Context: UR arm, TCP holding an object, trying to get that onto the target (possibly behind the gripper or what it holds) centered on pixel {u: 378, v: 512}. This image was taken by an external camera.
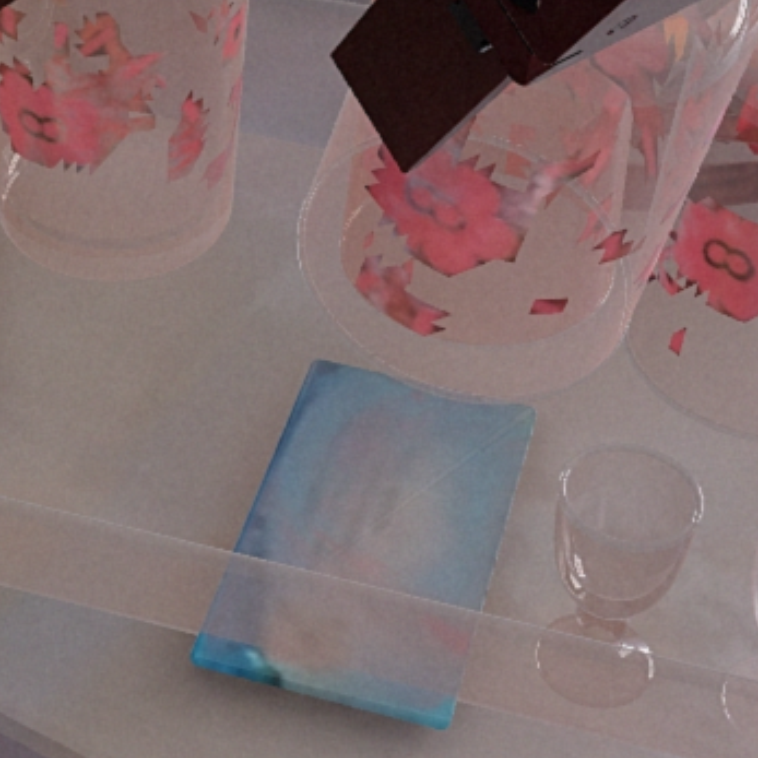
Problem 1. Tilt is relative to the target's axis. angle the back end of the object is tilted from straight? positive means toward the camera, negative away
+10°

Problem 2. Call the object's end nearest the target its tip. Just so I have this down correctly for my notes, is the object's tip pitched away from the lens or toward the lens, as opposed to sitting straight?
Away

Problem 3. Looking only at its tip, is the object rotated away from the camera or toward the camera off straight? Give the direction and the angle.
Away from the camera, 10°

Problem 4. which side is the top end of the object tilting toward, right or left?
right

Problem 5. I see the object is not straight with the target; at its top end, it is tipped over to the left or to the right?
It is tipped to the right.

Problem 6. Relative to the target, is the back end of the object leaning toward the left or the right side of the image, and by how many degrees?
Toward the right side, 10 degrees

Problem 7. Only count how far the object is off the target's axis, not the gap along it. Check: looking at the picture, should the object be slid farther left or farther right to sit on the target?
Farther left

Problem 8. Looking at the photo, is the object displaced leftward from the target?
No

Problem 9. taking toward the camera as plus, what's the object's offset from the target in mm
-12.0 mm
